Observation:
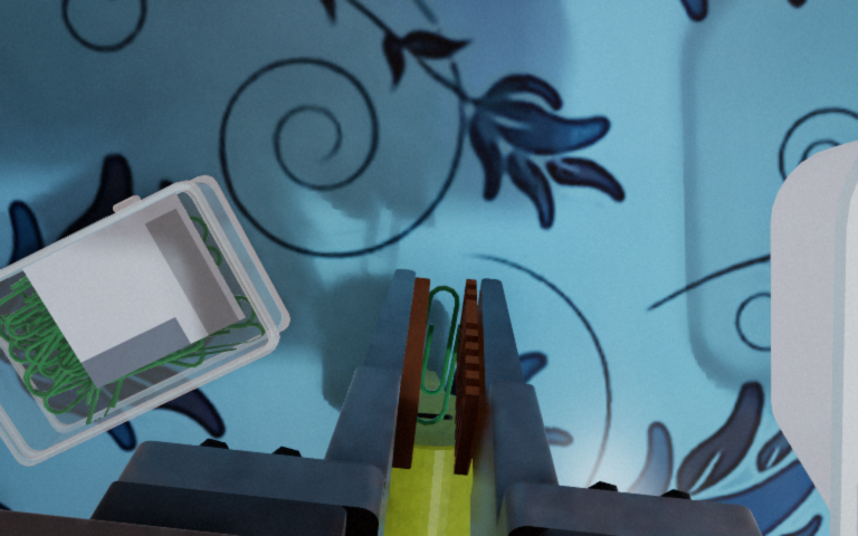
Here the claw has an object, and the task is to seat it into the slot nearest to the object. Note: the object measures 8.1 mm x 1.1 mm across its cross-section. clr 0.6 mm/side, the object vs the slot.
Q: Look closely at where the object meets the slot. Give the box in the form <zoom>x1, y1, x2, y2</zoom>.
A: <zoom>310, 280, 530, 500</zoom>
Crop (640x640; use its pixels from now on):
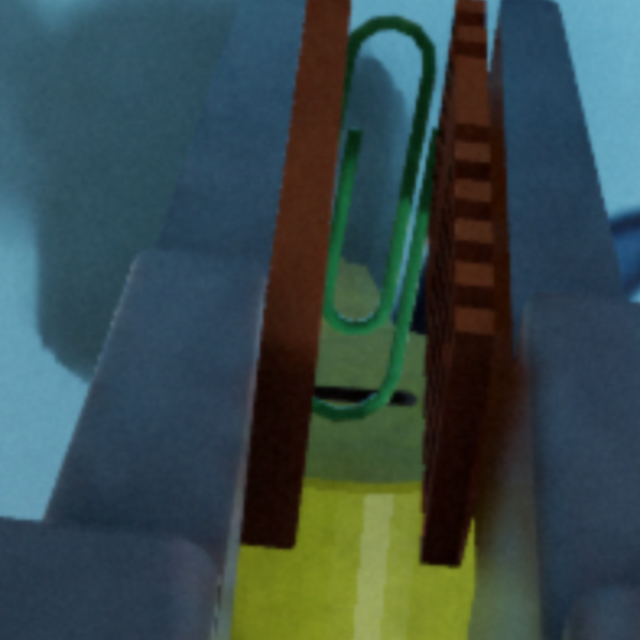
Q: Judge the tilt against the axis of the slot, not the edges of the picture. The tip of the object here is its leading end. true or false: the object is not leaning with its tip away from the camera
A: true
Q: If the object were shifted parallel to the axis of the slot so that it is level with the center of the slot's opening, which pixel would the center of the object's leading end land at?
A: (331, 442)
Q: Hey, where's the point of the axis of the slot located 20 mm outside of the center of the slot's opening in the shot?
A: (368, 137)
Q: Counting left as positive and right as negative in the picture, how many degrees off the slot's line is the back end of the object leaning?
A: -5°
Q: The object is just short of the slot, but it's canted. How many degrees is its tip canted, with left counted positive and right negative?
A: +5°
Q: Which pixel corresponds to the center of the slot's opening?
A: (345, 394)
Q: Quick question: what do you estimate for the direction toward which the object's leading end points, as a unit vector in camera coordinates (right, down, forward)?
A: [-0.17, 0.97, 0.15]
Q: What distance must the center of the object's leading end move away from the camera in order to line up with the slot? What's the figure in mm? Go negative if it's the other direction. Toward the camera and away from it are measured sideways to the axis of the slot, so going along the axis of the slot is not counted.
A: 8.3
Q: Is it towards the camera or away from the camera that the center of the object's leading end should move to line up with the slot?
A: Away
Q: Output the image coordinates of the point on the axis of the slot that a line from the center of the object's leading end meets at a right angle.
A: (347, 375)
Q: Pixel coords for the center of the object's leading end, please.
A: (333, 422)
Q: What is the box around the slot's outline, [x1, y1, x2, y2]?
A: [282, 385, 407, 404]
